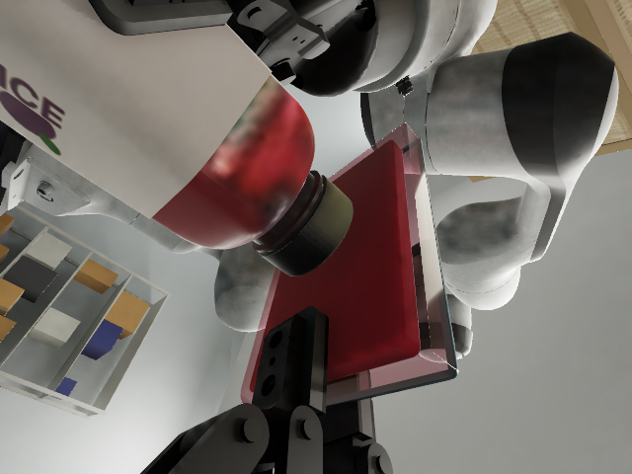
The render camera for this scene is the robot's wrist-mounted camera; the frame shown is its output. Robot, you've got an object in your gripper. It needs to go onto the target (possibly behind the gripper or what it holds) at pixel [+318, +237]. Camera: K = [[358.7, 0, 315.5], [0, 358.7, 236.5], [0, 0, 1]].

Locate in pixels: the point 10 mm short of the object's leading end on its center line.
[346, 259]
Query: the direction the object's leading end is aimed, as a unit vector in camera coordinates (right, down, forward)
[-0.70, -0.57, -0.43]
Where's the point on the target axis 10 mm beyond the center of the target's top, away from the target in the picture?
[334, 249]
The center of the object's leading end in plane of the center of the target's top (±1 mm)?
No
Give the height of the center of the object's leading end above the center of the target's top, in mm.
7.0 mm
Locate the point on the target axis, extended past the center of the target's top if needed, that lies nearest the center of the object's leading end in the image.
[329, 246]
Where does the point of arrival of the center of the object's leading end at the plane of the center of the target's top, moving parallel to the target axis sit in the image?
[320, 237]
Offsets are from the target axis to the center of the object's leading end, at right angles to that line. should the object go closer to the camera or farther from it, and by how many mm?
farther from the camera, 1.7 mm
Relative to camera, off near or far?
Near
